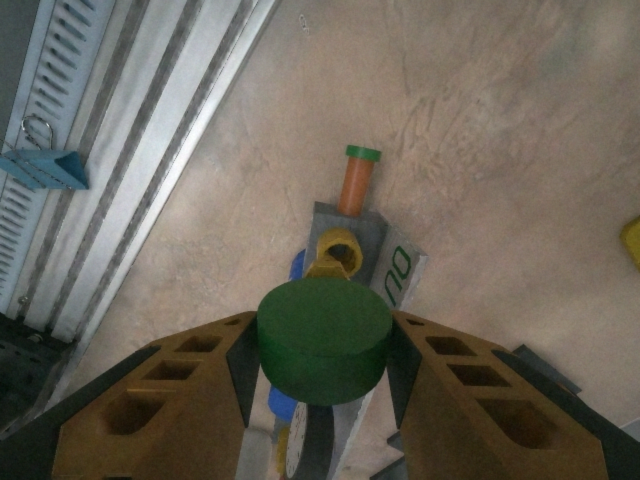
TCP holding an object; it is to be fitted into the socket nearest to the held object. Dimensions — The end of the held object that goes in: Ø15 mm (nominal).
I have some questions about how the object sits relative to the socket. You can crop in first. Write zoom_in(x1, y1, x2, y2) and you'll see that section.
zoom_in(260, 230, 370, 340)
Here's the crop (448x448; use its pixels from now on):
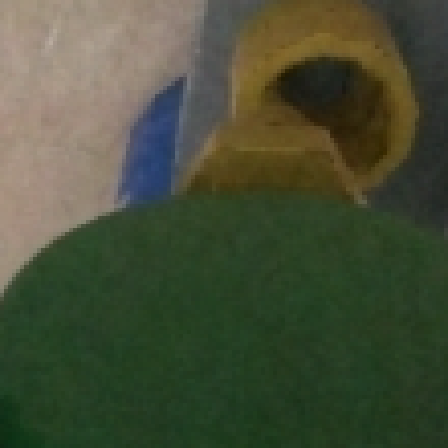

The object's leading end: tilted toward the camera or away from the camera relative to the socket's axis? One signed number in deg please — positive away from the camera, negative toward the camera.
+6

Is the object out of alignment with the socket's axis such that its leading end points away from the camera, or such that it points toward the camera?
away

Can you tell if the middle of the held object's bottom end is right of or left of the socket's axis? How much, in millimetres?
9 mm left

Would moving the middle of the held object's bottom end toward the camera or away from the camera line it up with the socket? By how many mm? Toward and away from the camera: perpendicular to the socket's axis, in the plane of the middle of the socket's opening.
1 mm toward
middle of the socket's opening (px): (325, 121)
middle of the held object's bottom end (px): (272, 144)
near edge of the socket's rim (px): (316, 57)
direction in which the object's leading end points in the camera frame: [0.05, -0.29, 0.95]
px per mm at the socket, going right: 6.3
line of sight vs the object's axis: 23°
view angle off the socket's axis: 28°
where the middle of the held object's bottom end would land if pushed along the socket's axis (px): (270, 132)
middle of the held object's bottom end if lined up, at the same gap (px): (328, 132)
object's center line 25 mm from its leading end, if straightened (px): (280, 236)
